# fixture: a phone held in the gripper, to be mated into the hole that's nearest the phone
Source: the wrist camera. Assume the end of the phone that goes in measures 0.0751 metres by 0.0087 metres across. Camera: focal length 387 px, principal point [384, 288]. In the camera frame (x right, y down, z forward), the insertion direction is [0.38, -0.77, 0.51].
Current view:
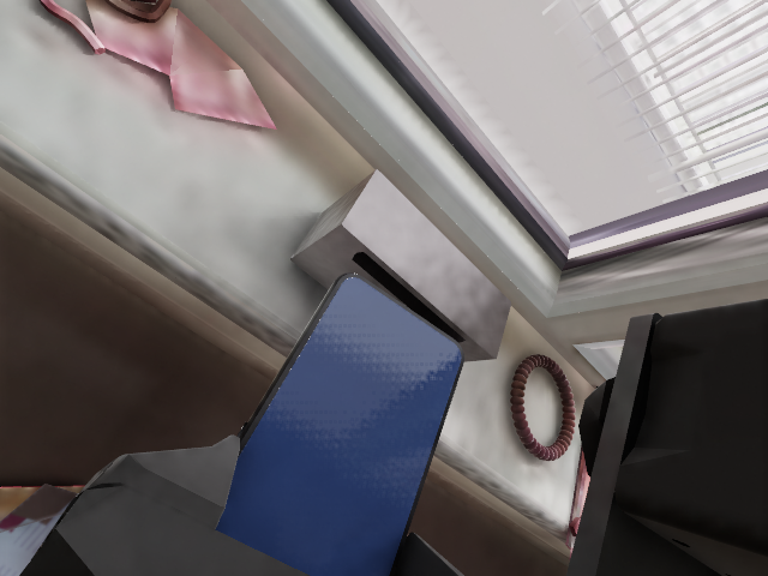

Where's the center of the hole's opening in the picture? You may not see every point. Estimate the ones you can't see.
[411, 301]

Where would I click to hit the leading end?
[407, 310]

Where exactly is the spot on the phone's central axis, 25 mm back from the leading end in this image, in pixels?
[387, 353]

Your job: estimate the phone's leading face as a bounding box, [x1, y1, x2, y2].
[351, 271, 459, 346]

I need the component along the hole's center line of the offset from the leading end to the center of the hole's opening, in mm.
9.4

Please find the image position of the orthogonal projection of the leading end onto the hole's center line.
[404, 316]

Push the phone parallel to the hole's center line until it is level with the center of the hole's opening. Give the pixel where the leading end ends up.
[414, 295]

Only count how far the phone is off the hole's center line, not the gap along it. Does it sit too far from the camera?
No.

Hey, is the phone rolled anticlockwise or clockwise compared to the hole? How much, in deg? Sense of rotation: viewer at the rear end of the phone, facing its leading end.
12° anticlockwise

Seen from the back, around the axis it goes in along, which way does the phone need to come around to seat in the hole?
Clockwise

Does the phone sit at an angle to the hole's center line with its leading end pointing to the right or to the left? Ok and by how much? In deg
1° right

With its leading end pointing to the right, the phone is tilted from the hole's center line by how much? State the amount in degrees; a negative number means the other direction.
+1
